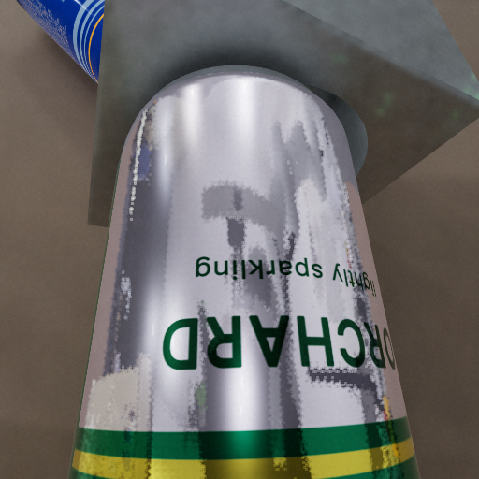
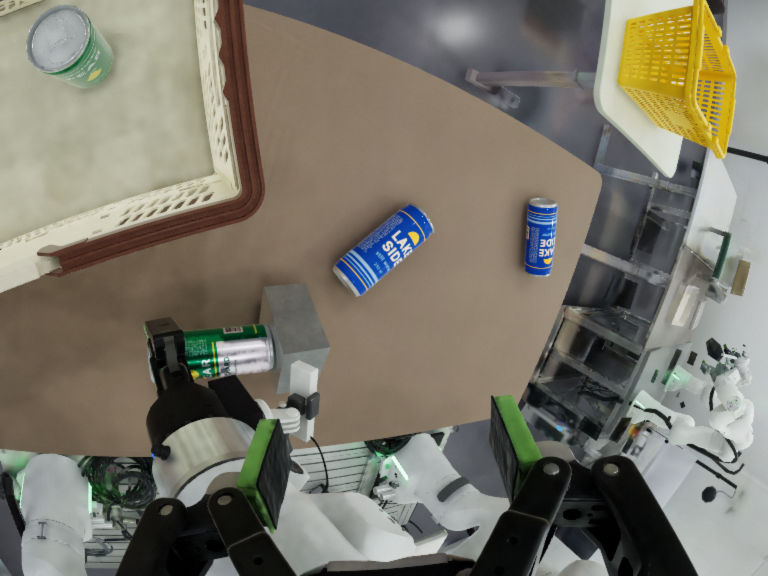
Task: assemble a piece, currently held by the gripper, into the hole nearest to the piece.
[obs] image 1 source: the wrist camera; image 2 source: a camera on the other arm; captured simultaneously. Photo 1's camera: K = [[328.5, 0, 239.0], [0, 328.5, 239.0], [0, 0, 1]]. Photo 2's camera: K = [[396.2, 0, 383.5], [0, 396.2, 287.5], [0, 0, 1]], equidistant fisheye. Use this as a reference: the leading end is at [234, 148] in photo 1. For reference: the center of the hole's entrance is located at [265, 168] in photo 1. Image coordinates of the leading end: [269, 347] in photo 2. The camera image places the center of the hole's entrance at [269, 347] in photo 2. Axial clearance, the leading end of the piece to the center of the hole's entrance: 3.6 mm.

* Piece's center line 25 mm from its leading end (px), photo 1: [237, 236]
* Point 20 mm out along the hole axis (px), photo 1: [270, 227]
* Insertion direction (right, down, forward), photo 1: [-0.03, -0.88, 0.47]
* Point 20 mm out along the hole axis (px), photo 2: [253, 349]
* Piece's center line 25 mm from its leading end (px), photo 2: [247, 349]
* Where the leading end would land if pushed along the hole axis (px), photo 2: [272, 346]
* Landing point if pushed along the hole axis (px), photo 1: [234, 137]
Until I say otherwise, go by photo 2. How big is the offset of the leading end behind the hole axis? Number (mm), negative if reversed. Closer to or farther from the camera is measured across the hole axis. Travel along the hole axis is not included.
-15.3
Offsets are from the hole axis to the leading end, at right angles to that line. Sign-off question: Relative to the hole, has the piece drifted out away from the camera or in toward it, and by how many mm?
In toward the camera, 15.3 mm
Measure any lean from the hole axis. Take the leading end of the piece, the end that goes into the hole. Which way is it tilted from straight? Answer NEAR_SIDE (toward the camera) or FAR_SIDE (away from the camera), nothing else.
NEAR_SIDE
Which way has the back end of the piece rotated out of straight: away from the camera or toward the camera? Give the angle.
Away from the camera, 2.5°
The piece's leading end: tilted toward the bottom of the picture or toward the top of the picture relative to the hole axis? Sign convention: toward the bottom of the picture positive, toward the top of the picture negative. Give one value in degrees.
2.0
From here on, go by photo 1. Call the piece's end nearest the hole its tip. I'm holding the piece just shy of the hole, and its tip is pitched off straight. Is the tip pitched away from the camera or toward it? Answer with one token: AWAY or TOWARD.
TOWARD
